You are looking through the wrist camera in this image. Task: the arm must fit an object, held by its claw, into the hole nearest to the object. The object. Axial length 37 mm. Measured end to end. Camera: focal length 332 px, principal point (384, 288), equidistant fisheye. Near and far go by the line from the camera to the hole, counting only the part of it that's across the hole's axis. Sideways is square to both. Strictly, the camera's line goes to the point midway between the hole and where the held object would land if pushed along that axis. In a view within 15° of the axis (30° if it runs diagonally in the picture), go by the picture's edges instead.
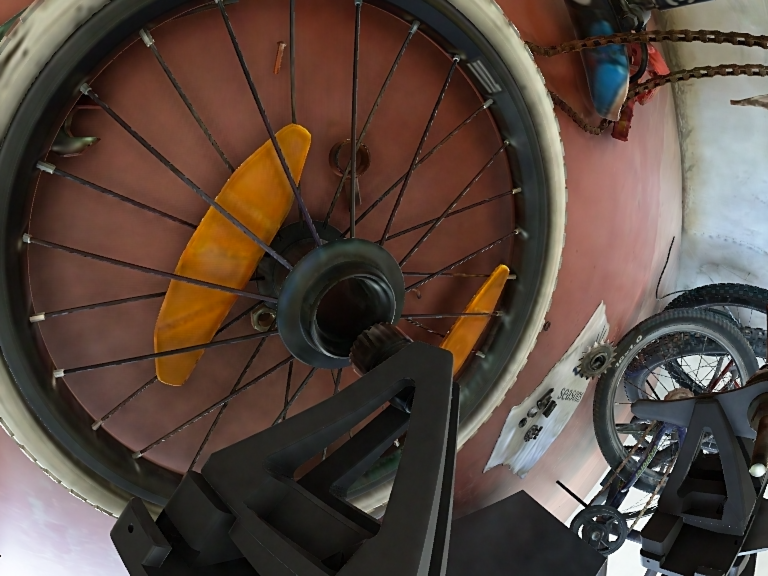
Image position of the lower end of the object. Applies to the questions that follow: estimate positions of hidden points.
(372, 345)
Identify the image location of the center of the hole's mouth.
(355, 317)
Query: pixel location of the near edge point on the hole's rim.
(328, 290)
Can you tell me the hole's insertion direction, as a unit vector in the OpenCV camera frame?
[-0.51, -0.33, 0.80]
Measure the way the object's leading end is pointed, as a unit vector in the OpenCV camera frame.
[-0.60, -0.45, 0.66]
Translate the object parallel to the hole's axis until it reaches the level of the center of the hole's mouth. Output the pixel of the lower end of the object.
(362, 336)
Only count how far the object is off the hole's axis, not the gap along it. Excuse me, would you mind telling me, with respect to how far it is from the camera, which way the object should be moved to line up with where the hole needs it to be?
Nearer the camera
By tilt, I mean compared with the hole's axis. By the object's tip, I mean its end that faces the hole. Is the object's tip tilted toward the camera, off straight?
Yes.
